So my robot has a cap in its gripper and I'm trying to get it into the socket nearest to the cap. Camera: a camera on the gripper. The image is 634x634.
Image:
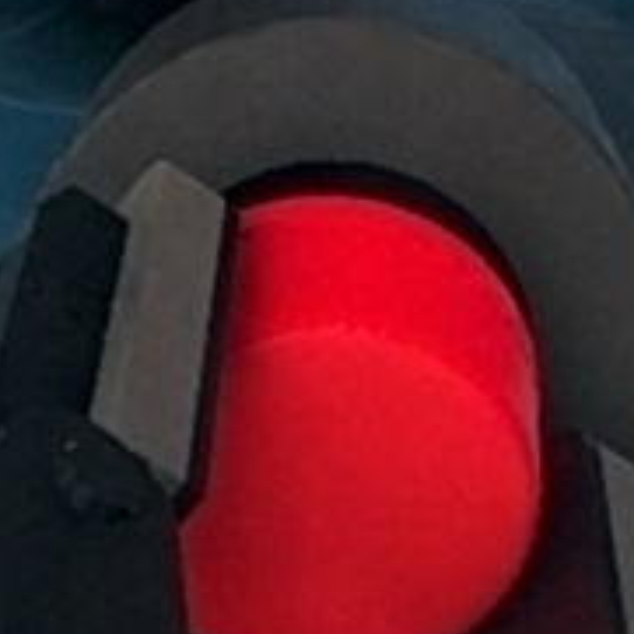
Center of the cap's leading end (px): [330, 375]
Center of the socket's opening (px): [336, 355]
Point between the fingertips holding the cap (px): [324, 454]
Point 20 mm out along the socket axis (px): [333, 437]
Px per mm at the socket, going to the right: 12.4
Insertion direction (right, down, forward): [-0.01, -0.04, 1.00]
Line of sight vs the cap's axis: 33°
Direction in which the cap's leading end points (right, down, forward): [0.02, -0.31, 0.95]
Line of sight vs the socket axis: 17°
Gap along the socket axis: 10.9 mm
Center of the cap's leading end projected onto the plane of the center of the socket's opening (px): [332, 334]
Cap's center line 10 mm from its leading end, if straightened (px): [328, 417]
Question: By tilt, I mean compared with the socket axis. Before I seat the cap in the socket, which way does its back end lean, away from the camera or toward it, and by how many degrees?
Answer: Away from the camera, by 16 degrees.
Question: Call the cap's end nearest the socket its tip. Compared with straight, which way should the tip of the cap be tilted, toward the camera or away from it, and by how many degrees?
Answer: Away from the camera, 16°
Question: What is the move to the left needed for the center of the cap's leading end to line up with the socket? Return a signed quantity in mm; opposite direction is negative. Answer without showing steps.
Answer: -0.4
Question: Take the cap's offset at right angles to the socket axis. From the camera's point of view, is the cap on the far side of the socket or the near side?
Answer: The near side
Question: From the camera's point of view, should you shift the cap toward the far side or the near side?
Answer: The far side
